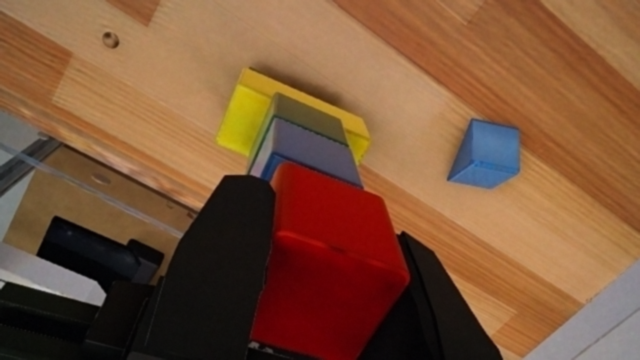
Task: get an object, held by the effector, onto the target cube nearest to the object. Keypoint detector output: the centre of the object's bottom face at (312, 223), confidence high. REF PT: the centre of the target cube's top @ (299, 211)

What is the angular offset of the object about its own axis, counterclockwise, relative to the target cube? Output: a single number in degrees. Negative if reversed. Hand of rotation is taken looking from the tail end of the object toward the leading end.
1
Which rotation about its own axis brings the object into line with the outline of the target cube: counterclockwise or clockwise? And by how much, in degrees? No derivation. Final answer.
clockwise, 1 degree
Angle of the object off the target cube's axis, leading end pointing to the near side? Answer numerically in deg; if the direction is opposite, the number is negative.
1
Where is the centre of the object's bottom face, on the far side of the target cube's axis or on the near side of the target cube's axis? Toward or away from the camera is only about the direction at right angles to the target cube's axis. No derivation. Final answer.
near side
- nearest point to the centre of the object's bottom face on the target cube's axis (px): (300, 236)
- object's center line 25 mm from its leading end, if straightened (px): (317, 287)
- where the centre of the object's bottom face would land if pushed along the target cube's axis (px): (311, 199)
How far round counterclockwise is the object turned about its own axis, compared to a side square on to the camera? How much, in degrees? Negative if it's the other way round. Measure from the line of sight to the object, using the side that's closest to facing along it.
-27
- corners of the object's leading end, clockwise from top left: (281, 157), (388, 198), (340, 279), (240, 247)
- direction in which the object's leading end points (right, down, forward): [-0.05, -0.47, 0.88]
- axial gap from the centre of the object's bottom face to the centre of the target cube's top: 12.7 mm
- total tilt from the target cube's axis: 1 degree
